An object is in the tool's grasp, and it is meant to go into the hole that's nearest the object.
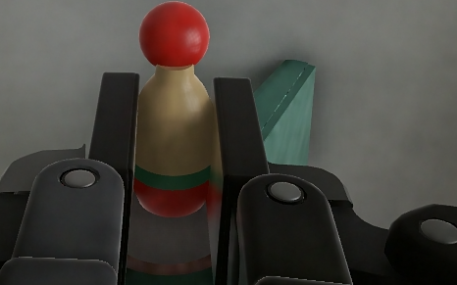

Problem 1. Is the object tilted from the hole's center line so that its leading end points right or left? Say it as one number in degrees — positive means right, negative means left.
-1
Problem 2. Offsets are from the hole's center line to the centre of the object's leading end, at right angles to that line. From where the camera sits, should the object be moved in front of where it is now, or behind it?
in front
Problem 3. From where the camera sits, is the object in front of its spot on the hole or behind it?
behind
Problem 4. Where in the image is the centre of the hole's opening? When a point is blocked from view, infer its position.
(169, 221)
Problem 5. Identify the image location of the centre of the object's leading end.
(171, 198)
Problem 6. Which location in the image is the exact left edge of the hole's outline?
(107, 222)
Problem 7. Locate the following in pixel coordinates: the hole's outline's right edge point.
(231, 220)
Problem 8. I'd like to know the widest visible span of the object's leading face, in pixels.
71
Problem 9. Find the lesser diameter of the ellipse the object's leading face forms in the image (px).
44
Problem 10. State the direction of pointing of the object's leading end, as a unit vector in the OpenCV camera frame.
[-0.03, 0.89, 0.46]
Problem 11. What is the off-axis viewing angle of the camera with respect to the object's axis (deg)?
52
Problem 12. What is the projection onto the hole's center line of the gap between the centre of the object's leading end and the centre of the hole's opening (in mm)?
0.3
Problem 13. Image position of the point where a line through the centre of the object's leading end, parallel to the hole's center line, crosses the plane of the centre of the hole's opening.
(171, 199)
